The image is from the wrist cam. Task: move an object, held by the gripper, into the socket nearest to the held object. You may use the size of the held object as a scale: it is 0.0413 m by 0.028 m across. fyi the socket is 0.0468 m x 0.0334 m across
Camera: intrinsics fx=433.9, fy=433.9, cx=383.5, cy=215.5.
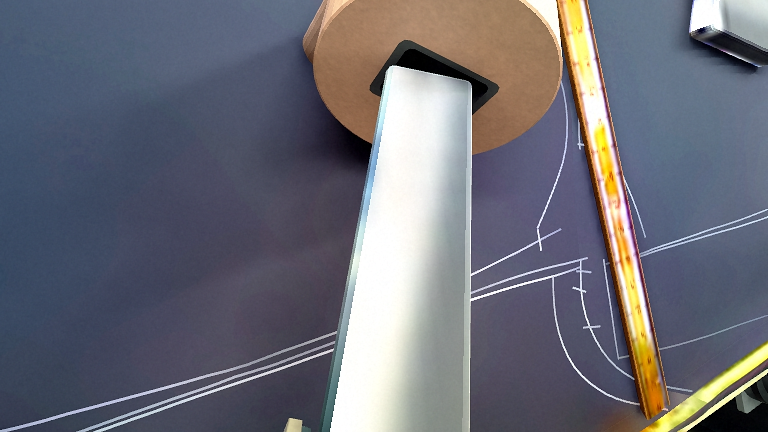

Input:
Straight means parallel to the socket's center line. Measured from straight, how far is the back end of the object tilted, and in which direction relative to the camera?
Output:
8°, toward the camera
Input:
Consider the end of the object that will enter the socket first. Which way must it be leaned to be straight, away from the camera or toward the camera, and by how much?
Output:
Toward the camera, 8°
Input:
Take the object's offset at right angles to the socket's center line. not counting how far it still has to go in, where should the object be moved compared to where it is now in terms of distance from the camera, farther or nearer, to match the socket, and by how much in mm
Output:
farther, 2.1 mm
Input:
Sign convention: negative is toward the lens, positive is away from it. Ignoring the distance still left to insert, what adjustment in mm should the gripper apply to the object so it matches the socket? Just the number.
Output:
2.1
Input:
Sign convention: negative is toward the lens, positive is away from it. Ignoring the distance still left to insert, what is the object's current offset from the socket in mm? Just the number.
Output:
-2.1
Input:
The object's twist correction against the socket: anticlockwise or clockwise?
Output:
The twist correction is clockwise.
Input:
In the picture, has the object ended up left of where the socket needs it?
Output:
Yes
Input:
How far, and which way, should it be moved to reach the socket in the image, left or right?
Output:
3.9 mm right
